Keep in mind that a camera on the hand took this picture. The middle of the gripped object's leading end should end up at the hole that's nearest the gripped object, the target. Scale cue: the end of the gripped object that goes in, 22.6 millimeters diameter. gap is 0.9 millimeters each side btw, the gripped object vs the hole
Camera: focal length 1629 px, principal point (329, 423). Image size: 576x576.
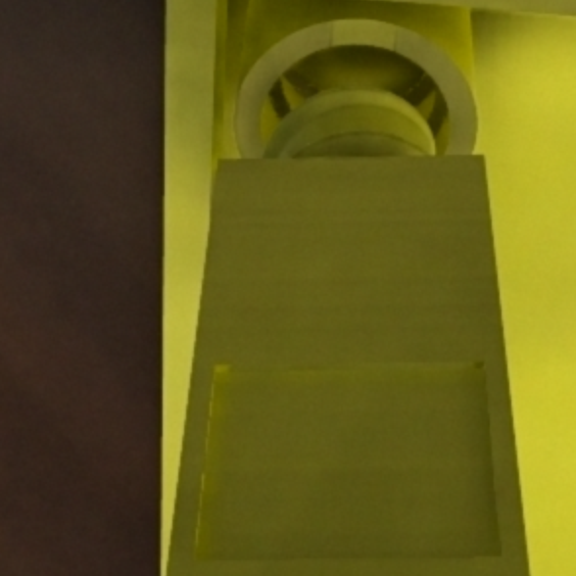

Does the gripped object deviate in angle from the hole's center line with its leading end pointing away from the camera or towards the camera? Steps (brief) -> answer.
Leading end at (355, 151)
50 mm back along its center line: (354, 400)
If it were straight, that would be at (347, 415)
The difference has a component of 14.2 px towards the camera
At about 6.93 px/mm, that's 14.2 / 6.93 = 2.0 mm
Its rear end leans asin(2.0 / 50) = 2° that way, so its leading end points away from the camera
=> Away

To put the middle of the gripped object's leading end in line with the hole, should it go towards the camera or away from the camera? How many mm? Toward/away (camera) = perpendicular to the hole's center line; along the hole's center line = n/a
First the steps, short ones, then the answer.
Leading end at (355, 151), hole at (355, 128)
Gap along the axis ≈ 4.7 mm
Pushed straight in, it lands at (355, 131)
Its miss has a component of 2.9 px away from the camera
Scale that way ≈ 6.5 px/mm
Offset = 2.9 / 6.5 = 0.4 mm
=> Towards, 0.4 mm

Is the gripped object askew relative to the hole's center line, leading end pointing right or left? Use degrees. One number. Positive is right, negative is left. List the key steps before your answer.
Leading end at (355, 151)
50 mm back along its center line: (354, 400)
If it were straight, that would be at (347, 415)
The difference has a component of 5.8 px right
At about 9.41 px/mm, that's 5.8 / 9.41 = 0.6 mm
Its rear end leans asin(0.6 / 50) = 1° that way, so its leading end points left
=> -1

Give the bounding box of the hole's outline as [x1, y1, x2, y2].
[260, 44, 450, 205]

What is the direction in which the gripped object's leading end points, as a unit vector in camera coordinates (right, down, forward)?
[0.01, -0.65, 0.76]
